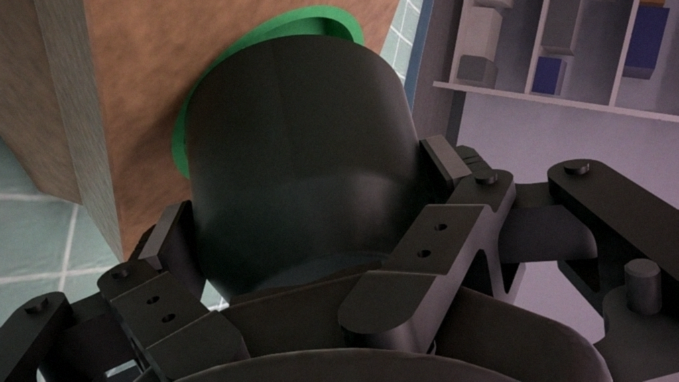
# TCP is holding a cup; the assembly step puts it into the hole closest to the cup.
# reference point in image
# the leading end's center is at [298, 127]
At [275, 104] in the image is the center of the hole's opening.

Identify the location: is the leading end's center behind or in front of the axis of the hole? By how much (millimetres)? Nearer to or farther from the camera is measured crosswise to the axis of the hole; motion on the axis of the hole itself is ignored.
12.2 mm in front

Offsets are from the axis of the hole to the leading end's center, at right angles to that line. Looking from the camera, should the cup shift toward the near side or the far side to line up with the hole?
Far side

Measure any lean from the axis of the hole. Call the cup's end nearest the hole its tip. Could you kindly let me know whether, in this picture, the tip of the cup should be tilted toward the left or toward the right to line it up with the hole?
The tip should be tilted toward the left.

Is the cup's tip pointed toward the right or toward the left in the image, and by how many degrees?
Toward the right, 22°

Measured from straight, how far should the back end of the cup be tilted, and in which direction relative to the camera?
22°, away from the camera

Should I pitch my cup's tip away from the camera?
No.
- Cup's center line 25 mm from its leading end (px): [309, 182]
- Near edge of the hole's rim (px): [232, 56]
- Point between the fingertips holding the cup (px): [312, 196]
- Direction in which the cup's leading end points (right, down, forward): [-0.18, -0.77, 0.61]
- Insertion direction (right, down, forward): [-0.62, -0.71, 0.34]
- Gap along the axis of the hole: 20.2 mm
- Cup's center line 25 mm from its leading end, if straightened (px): [343, 178]
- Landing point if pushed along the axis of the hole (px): [265, 89]
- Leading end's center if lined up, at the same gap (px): [307, 140]
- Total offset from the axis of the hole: 12.2 mm
